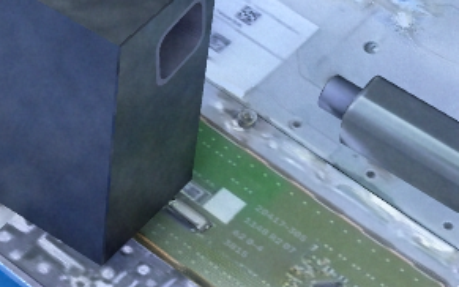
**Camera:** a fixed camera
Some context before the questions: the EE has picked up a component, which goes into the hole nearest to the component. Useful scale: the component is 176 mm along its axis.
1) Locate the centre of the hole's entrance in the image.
[181, 41]

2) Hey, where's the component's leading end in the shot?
[328, 90]

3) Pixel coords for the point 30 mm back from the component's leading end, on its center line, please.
[426, 148]

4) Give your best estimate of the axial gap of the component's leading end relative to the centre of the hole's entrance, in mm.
39.7 mm

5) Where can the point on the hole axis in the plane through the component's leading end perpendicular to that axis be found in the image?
[307, 110]

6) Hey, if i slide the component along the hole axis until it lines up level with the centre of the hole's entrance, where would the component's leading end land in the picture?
[202, 21]

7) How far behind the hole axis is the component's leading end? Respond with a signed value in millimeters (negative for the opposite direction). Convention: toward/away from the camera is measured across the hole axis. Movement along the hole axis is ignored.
6.8

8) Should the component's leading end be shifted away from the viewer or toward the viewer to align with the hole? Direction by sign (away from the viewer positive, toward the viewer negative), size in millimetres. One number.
-6.8

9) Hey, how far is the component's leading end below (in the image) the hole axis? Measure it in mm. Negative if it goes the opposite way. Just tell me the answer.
-7.1

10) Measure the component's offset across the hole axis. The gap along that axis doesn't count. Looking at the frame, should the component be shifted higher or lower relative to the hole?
Lower

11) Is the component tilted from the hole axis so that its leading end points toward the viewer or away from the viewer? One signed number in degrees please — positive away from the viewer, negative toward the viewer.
-1

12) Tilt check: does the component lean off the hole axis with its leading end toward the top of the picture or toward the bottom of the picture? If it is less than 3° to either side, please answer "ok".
ok
